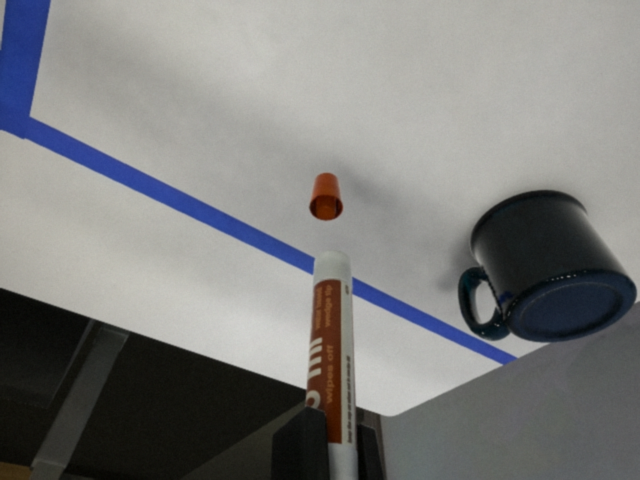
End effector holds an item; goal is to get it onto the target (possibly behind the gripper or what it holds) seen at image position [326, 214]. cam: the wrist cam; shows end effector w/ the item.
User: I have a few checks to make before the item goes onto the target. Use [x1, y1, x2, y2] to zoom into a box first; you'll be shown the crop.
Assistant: [240, 190, 390, 340]
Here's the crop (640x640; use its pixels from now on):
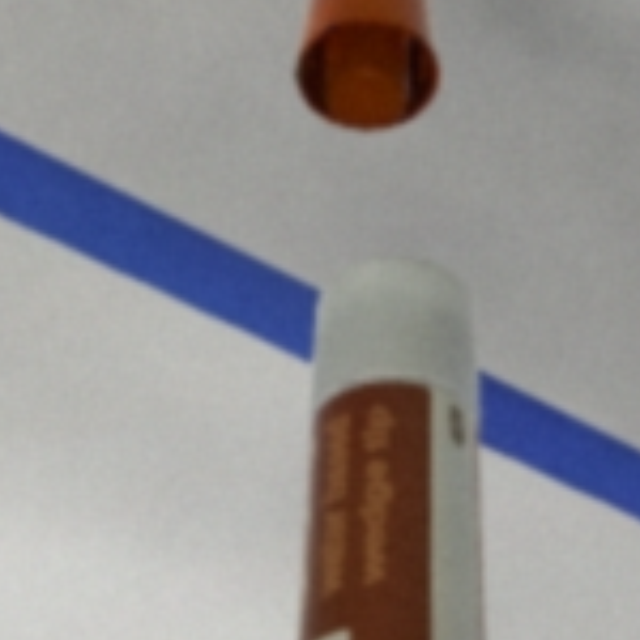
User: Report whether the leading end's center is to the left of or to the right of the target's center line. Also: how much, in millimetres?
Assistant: Right, 4 mm
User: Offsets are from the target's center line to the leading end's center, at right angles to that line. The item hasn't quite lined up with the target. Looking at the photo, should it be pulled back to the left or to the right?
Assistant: It should be pulled back to the left.
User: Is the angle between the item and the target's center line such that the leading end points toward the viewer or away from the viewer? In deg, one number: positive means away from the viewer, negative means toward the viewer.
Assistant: -0.2
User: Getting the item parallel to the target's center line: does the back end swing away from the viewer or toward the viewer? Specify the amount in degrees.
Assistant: Toward, 0.2 deg
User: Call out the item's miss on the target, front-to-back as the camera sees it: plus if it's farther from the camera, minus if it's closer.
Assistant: +2 mm
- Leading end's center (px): (396, 311)
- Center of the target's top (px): (366, 103)
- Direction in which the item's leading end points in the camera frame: [0.04, -0.69, 0.72]
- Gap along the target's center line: 33 mm
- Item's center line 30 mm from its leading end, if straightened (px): (396, 538)
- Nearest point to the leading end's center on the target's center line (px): (362, 297)
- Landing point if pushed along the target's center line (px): (396, 116)
